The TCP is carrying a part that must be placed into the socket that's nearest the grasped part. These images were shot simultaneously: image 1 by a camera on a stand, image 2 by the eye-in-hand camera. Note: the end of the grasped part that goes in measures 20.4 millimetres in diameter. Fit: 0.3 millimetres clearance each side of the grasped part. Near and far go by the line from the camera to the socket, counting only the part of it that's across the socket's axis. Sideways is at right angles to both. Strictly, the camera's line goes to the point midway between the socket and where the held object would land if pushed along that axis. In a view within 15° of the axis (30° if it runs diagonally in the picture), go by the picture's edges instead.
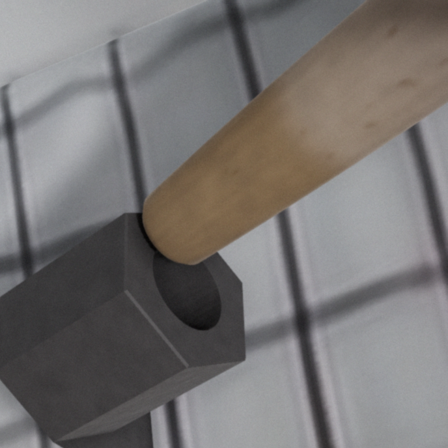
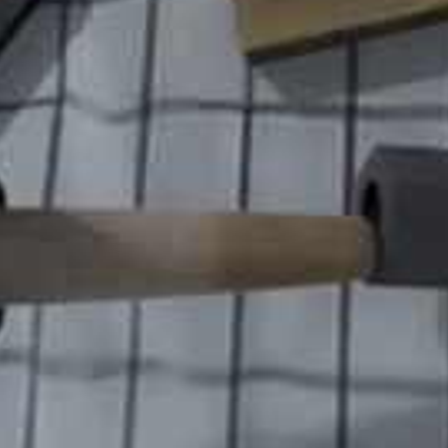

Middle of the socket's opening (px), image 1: x=187, y=286
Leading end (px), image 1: x=165, y=235
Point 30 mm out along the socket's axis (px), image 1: x=293, y=222
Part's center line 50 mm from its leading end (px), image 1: x=338, y=103
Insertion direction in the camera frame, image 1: [-0.65, 0.42, 0.64]
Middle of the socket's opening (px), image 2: x=369, y=215
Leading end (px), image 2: x=370, y=248
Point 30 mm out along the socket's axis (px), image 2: x=268, y=209
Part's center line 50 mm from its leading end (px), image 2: x=194, y=252
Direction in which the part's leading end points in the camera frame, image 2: [0.99, 0.00, 0.15]
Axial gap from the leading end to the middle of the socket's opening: 1.3 mm
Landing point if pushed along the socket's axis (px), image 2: x=375, y=248
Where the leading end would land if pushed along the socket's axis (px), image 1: x=160, y=238
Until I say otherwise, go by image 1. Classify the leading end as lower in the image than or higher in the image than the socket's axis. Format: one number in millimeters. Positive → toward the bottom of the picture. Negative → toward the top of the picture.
-11.8
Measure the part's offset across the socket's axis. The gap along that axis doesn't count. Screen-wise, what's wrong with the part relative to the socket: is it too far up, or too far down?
It's too far up on the screen.
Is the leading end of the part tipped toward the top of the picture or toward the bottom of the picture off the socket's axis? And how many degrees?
Down, 3.9°
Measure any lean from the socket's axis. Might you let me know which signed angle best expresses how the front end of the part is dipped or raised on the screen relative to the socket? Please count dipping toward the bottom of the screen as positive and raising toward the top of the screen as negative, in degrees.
+3.9°
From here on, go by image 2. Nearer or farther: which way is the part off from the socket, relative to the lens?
Nearer
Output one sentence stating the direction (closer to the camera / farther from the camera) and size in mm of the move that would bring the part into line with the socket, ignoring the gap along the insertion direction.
Move it 7.0 mm farther from the camera.
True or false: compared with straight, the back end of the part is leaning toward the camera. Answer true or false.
true
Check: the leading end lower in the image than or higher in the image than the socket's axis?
Lower
